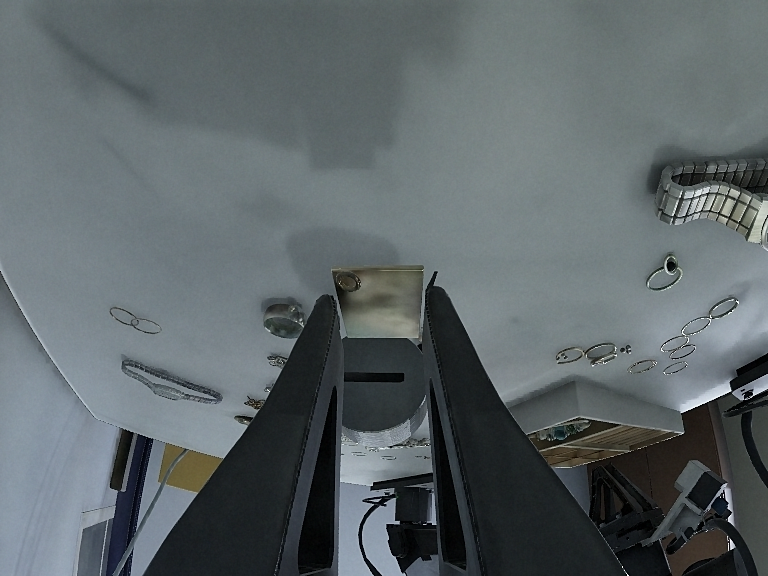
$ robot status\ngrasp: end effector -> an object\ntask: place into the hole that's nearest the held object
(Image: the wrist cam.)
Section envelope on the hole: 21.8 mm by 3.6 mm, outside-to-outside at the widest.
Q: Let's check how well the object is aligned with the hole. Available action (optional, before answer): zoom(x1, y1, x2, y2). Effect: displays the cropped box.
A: zoom(300, 210, 500, 410)
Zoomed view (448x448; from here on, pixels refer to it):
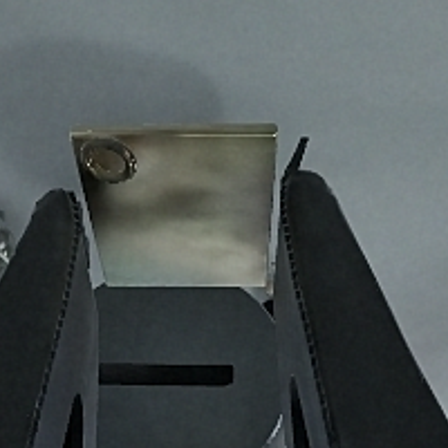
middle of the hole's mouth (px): (162, 374)
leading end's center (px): (186, 283)
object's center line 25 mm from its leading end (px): (163, 158)
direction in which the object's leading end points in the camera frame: [0.09, 0.57, 0.81]
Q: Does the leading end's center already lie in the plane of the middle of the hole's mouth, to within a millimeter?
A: no
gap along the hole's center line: 0.0325 m
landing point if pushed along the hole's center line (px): (204, 386)
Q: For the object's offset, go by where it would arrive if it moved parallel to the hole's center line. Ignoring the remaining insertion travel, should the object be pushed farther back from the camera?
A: Yes.
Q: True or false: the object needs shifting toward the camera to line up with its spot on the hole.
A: False
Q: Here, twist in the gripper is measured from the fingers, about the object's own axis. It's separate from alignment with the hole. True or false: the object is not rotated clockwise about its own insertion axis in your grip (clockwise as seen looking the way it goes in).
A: False
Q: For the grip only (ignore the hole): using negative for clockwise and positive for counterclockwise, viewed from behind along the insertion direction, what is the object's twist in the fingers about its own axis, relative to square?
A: -2°
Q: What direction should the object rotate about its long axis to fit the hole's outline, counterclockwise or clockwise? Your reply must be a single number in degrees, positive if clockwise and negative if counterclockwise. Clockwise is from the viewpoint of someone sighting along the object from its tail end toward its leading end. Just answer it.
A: 1
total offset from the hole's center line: 0.0067 m
